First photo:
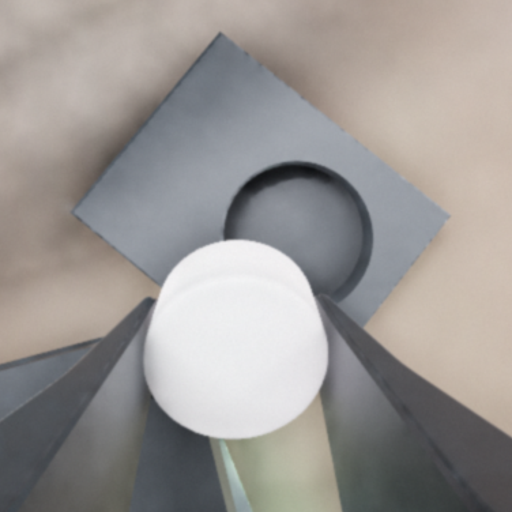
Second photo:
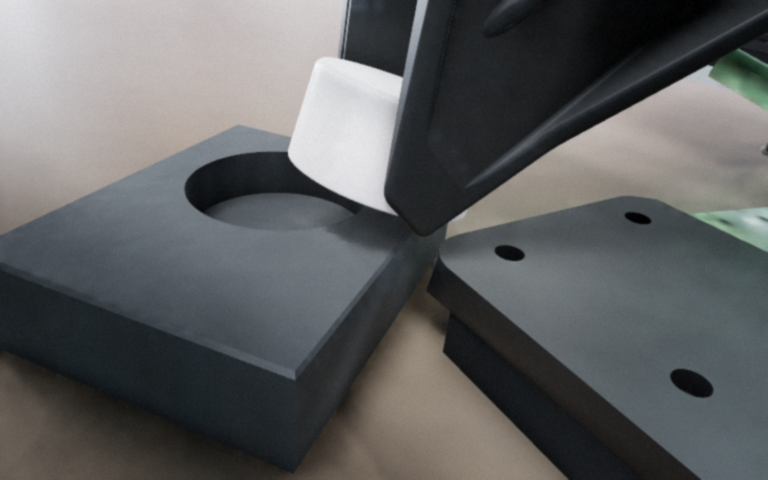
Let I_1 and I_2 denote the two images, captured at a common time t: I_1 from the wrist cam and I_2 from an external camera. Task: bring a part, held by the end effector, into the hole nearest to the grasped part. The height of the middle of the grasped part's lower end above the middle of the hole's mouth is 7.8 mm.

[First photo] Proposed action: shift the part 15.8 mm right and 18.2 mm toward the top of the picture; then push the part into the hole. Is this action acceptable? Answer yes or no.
No. Tilt the part's rear end 3° left and 16° toward the top of the picture, pivoting on its leading end. Then make that move, and guide it straight in.

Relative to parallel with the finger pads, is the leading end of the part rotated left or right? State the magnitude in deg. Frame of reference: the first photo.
0°
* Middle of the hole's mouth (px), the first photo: (296, 237)
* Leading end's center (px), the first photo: (236, 312)
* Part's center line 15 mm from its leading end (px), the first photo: (236, 349)
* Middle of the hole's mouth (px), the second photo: (280, 185)
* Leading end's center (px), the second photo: (378, 180)
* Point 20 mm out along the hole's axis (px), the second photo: (280, 100)
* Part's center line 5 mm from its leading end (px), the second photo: (386, 158)
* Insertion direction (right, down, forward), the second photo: [-0.09, 0.86, 0.50]
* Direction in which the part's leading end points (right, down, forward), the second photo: [-0.33, 0.88, 0.35]
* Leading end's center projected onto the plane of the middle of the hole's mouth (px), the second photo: (375, 213)
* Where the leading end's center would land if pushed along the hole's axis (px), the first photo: (238, 305)

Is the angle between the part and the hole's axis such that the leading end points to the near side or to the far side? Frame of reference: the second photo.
Near side

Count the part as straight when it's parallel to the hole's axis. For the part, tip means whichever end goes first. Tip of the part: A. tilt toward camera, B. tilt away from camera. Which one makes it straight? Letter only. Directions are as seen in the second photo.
B
